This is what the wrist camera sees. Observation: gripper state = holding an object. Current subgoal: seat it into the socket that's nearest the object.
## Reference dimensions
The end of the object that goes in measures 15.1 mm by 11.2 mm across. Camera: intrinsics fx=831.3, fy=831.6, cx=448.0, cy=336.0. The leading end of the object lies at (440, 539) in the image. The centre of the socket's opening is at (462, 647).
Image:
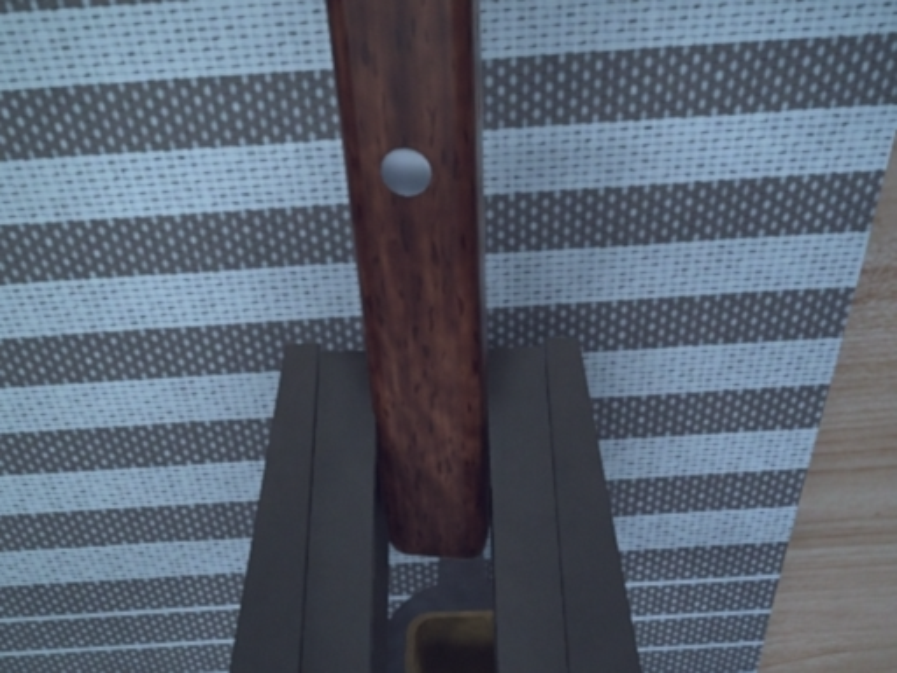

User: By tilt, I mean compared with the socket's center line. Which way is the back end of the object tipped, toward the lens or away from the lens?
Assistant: Toward the lens
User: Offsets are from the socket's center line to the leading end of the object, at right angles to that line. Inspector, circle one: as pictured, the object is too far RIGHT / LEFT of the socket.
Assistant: Left
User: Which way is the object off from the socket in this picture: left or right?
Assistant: left
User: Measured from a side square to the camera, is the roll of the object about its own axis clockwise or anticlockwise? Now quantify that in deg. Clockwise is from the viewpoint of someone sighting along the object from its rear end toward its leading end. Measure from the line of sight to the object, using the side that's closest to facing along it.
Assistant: Clockwise, 11°
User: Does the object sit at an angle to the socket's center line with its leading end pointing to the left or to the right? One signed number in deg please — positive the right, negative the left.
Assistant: -1
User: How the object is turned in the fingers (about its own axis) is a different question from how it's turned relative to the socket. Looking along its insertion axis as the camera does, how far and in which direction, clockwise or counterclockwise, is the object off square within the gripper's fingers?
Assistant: It's 8° clockwise off square in the fingers.
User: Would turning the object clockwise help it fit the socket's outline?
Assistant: No.
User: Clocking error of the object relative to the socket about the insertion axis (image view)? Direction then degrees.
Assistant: CW 8 deg
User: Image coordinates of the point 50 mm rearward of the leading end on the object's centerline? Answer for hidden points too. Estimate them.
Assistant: (421, 253)
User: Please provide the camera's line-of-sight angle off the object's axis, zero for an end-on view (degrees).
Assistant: 40°
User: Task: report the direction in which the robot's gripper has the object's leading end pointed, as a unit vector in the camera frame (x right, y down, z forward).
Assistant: [0.04, 0.81, 0.59]
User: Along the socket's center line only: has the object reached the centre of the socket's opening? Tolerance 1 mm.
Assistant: No
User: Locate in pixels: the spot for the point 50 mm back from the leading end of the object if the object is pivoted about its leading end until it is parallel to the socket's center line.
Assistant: (416, 244)
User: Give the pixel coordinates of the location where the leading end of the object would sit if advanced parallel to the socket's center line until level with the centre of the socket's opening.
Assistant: (449, 647)
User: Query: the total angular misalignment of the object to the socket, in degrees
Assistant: 3°
